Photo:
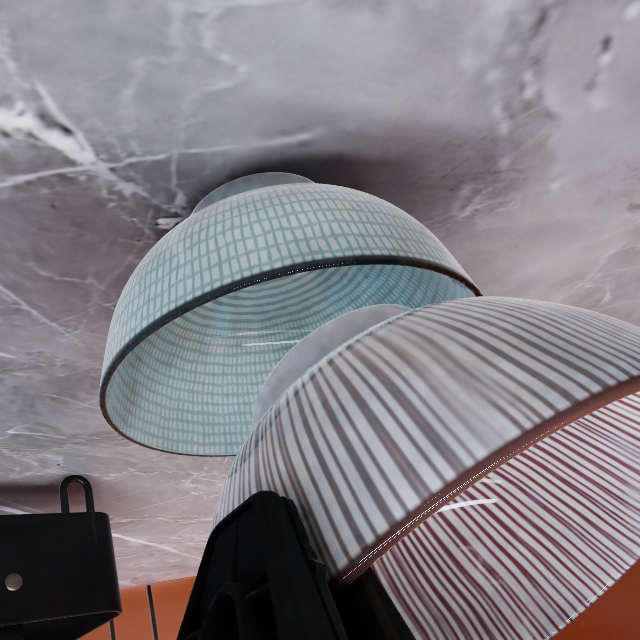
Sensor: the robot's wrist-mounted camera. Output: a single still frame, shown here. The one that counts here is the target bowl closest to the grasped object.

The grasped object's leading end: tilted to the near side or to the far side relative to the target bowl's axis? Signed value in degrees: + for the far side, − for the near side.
+12
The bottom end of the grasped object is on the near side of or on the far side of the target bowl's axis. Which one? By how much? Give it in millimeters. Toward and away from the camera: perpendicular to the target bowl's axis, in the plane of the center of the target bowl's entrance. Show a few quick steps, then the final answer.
Leading end at (344, 383), target bowl at (300, 376)
Gap along the axis ≈ 19.3 mm
Pushed straight in, it lands at (324, 316)
Its miss has a component of 51.6 px to the near side
Scale that way ≈ 1.63 px/mm
Offset = 51.6 / 1.63 = 31.7 mm
=> 31.7 mm to the near side
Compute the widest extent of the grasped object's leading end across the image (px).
209
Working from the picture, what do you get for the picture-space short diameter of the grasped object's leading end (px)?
114
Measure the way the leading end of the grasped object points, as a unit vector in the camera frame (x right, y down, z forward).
[-0.48, -0.62, 0.62]
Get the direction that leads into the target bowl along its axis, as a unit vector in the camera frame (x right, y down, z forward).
[-0.25, -0.84, 0.47]
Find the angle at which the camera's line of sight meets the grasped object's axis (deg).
57
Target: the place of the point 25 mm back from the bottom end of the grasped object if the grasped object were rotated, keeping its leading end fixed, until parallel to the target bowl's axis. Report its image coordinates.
(375, 482)
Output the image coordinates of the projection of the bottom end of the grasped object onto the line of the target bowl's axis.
(317, 438)
